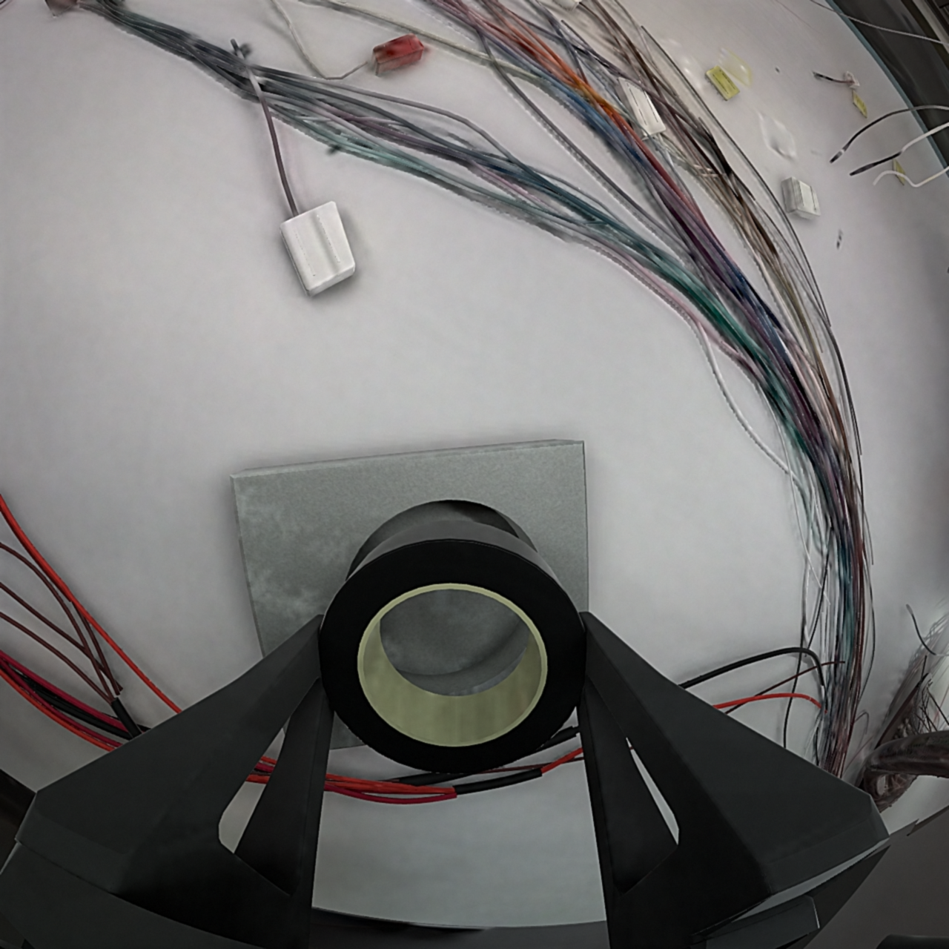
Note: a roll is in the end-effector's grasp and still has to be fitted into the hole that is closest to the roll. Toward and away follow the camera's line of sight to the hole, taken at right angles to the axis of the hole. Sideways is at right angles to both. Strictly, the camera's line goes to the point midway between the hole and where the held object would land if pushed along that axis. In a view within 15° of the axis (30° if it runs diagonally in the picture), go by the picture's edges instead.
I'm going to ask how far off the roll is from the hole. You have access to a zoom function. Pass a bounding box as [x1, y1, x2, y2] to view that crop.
[240, 410, 660, 830]
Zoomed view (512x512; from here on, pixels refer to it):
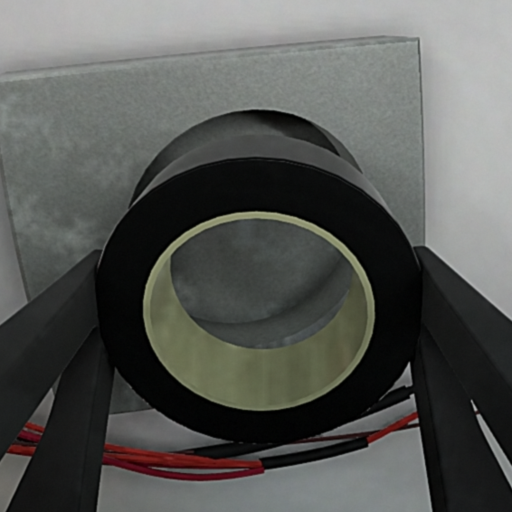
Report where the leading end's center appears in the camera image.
(261, 271)
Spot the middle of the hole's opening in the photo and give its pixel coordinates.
(254, 236)
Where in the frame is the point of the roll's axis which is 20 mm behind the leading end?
(258, 318)
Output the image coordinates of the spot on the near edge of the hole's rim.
(188, 128)
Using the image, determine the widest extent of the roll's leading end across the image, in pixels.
278 px
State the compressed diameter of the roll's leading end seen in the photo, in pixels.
250 px
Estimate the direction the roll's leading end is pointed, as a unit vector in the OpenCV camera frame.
[-0.02, -0.08, 1.00]
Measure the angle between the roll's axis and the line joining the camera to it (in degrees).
24°
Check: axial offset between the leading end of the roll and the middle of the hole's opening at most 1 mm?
no
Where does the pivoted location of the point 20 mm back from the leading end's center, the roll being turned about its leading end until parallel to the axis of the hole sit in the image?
(289, 317)
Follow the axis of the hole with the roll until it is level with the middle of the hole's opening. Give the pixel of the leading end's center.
(239, 236)
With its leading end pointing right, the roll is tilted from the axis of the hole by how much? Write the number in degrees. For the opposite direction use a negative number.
13
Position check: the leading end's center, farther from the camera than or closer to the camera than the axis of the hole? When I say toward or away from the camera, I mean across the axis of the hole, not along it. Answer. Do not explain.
closer
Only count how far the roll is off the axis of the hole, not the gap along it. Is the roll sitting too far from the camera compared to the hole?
No
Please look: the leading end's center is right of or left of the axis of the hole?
left
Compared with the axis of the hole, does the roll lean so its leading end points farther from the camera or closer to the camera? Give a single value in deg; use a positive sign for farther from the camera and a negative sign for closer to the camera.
8
